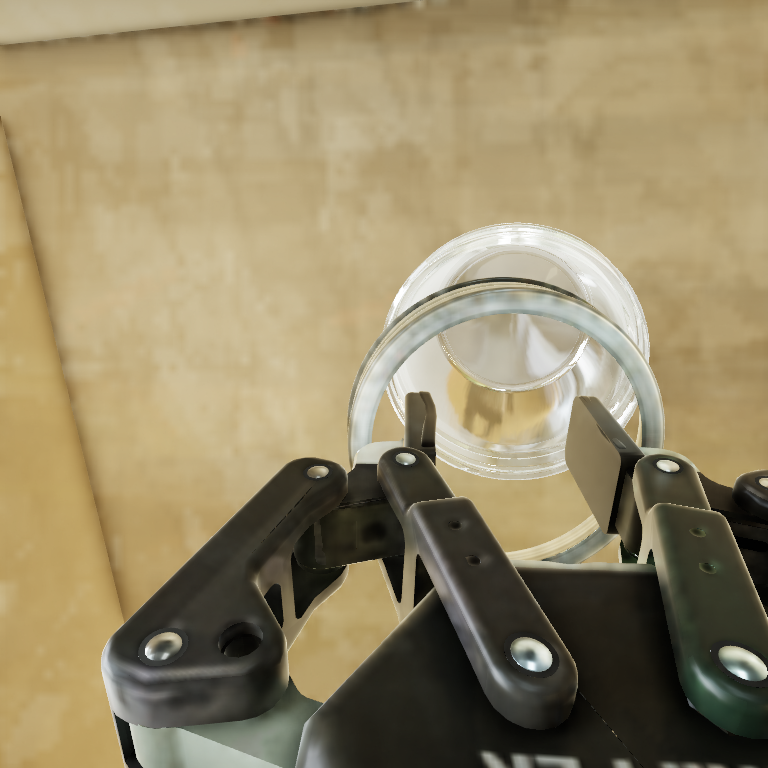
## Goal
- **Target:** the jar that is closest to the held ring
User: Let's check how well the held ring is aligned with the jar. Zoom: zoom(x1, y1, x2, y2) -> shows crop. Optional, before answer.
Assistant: zoom(230, 80, 700, 550)
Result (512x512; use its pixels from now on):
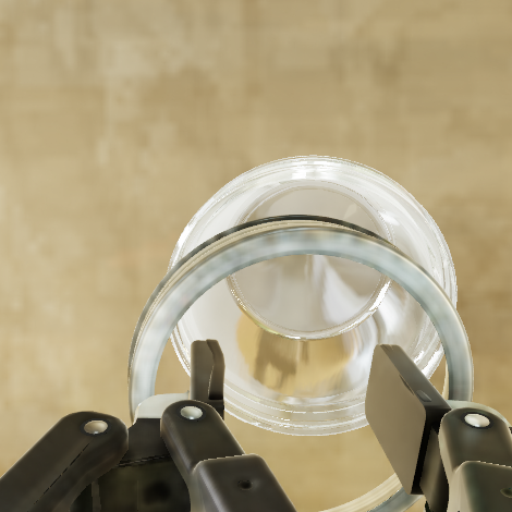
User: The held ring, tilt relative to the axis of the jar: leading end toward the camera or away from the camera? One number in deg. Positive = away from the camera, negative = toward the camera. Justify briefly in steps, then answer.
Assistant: Leading end at (288, 377)
10 mm back along its center line: (295, 390)
If it were straight, that would be at (287, 393)
The difference has a component of 3.3 px toward the camera
At about 3.49 px/mm, that's 3.3 / 3.49 = 0.9 mm
Its tail end leans asin(0.9 / 10) = 5° that way, so its leading end points away from the camera
So: 5
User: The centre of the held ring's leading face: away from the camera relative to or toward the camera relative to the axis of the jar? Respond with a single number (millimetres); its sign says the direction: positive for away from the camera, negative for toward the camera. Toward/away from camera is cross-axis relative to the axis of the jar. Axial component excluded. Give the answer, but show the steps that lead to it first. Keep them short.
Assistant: Leading end at (288, 377), jar at (303, 312)
Gap along the axis ≈ 18.7 mm
Pushed straight on, it lands at (291, 351)
Its miss has a component of 39.9 px away from the camera
Scale that way ≈ 3.15 px/mm
Offset = 39.9 / 3.15 = 12.7 mm
So: 12.7
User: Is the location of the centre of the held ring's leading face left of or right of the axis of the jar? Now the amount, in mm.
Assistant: 2.6 mm left
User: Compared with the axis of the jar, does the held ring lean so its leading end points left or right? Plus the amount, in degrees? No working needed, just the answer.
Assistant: 12 degrees left
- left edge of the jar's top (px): (165, 302)
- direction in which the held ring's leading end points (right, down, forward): [0.02, -0.27, 0.96]
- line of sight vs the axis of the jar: 19 degrees
